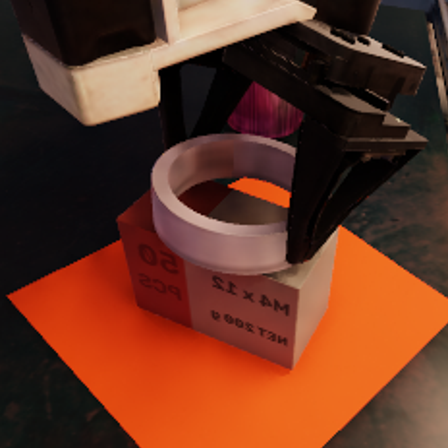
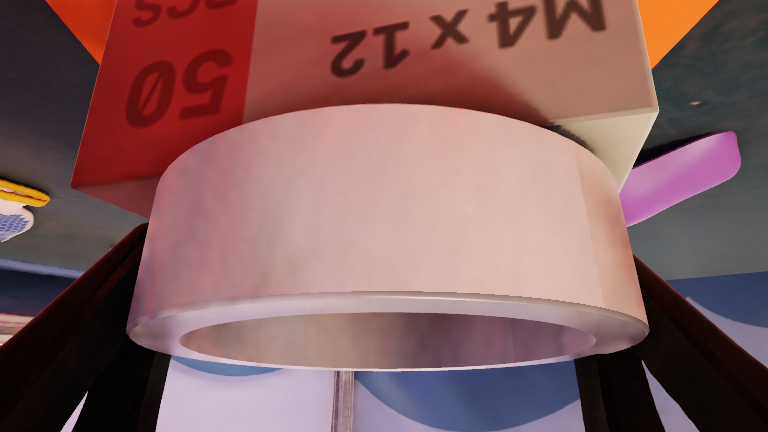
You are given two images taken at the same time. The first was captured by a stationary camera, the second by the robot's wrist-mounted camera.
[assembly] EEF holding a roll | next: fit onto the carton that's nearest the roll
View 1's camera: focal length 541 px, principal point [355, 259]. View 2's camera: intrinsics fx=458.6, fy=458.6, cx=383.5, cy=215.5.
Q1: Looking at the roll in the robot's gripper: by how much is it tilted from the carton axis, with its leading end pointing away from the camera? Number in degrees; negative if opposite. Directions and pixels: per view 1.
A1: -3
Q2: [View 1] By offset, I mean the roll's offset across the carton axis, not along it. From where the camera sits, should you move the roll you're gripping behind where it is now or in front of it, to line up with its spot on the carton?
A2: Behind
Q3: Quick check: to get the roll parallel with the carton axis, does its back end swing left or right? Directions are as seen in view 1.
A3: Left
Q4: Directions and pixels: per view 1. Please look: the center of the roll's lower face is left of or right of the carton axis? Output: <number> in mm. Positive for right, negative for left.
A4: 5.6
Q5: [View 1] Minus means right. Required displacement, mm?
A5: 5.6 mm
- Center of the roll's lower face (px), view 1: [242, 217]
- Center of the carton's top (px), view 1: [231, 222]
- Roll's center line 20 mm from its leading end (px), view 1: [244, 185]
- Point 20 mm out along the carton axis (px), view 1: [230, 192]
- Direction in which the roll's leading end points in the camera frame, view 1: [-0.19, 0.73, 0.65]
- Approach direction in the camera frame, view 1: [-0.13, 0.70, 0.70]
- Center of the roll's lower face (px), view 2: [386, 231]
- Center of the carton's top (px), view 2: [360, 208]
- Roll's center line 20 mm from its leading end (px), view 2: [386, 329]
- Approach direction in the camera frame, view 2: [0.01, -0.95, 0.32]
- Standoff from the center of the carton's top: 5.8 mm
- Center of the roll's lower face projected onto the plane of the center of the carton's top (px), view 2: [386, 205]
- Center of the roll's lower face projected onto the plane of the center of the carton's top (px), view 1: [242, 225]
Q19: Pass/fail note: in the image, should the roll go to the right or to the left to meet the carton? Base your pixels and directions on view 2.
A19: To the left
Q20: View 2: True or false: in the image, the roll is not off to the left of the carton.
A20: True
